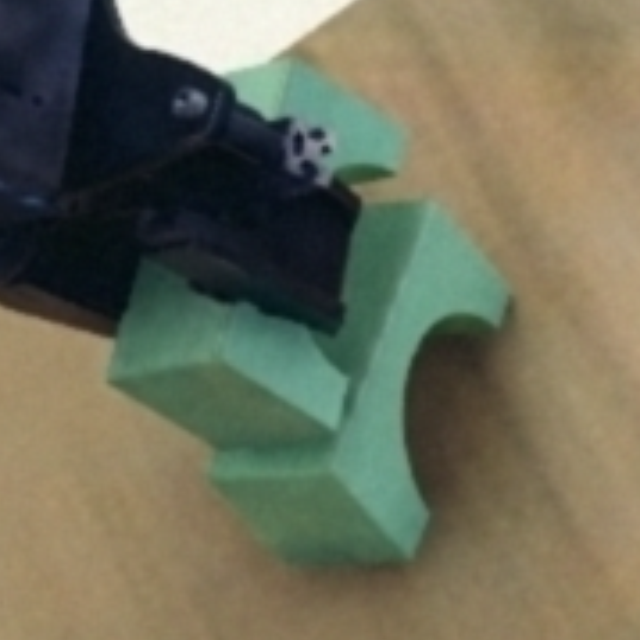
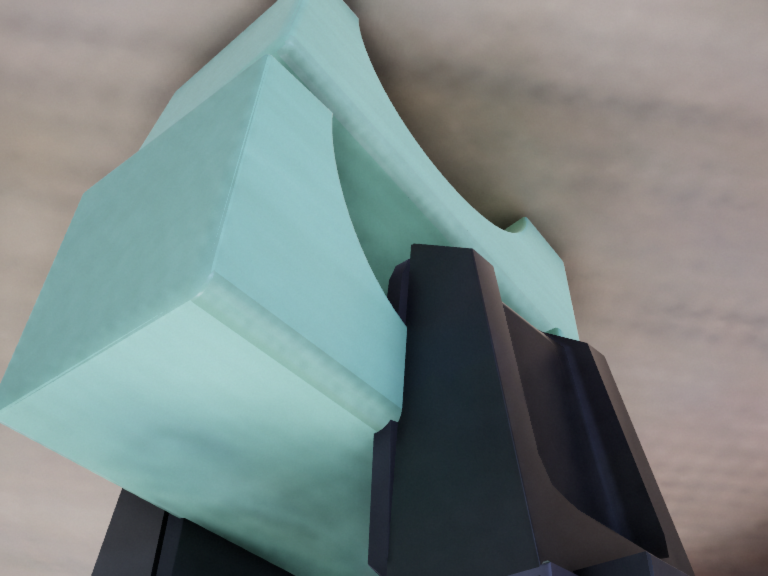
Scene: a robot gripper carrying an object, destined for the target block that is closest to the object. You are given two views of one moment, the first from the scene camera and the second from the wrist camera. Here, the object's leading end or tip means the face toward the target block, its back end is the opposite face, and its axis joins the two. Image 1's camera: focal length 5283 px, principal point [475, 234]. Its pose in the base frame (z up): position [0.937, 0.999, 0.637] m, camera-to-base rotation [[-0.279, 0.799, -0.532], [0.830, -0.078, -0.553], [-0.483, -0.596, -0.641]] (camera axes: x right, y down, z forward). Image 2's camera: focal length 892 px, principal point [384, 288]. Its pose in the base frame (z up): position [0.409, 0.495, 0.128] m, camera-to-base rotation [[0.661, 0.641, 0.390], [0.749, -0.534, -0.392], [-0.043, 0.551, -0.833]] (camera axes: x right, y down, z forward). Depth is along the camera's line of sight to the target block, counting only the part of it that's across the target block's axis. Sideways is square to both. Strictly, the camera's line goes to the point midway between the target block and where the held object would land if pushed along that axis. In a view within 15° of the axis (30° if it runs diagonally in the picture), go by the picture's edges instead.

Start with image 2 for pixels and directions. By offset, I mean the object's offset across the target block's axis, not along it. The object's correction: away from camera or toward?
Away from the camera.
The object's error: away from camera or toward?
Toward the camera.
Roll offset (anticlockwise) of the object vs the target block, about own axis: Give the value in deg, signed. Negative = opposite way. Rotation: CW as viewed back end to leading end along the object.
0
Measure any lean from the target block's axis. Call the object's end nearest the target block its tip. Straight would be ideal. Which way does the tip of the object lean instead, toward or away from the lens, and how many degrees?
Toward the lens, 14°
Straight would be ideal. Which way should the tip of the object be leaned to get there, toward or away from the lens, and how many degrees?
Away from the lens, 14°
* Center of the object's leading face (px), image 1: [315, 291]
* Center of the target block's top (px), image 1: [316, 334]
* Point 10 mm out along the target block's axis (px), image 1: [288, 301]
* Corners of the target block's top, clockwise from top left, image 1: [304, 204], [433, 194], [329, 470], [197, 476]
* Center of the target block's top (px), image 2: [365, 284]
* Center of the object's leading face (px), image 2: [364, 287]
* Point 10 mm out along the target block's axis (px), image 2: [360, 330]
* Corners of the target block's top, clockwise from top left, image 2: [114, 184], [284, 36], [589, 374], [425, 467]
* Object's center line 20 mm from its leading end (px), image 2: [347, 427]
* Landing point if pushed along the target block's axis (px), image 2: [368, 252]
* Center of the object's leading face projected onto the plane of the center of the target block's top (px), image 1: [338, 317]
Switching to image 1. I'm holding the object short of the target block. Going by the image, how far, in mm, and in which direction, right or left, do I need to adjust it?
5.0 mm, left
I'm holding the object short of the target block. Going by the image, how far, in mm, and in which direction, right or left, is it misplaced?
5.0 mm, right
